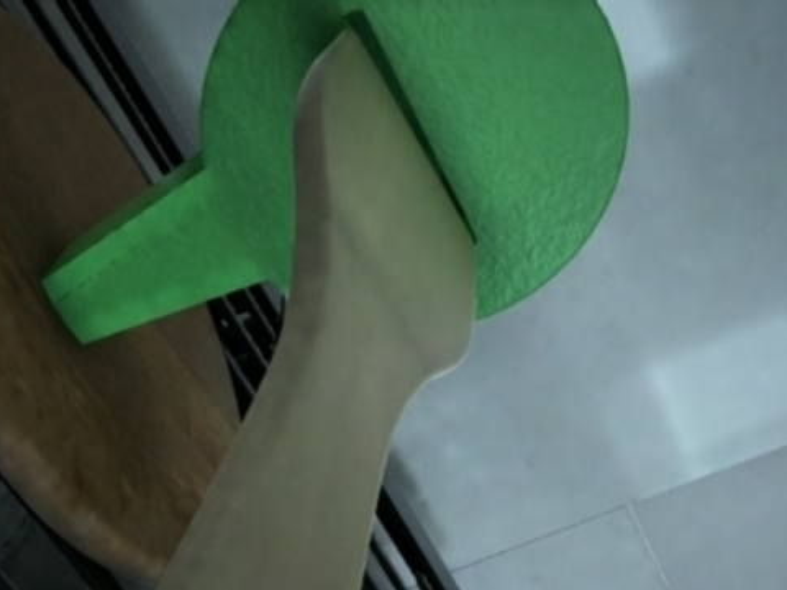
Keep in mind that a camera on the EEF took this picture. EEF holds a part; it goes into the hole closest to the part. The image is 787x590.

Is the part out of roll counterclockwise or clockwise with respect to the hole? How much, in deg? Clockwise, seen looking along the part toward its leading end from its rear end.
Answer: 3° counterclockwise
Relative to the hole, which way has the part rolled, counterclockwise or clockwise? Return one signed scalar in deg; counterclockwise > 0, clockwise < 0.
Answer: 3
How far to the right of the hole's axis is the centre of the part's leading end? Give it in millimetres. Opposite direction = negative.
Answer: 0.2
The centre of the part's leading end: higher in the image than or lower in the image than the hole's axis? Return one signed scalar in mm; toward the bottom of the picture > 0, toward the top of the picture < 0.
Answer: 0.2
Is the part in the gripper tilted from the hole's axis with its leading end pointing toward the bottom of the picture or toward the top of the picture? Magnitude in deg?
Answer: 1° up
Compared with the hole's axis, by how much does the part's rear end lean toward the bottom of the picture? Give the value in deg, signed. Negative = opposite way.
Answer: 1
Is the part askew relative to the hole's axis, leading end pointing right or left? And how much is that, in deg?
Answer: 6° right
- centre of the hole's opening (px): (410, 135)
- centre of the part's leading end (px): (411, 140)
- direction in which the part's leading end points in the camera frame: [0.18, -0.44, 0.88]
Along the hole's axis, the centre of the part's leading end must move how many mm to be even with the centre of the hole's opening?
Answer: Hard to tell from nearly end-on: probably 0 to 11 mm. A side view would settle it.
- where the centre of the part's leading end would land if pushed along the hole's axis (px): (411, 136)
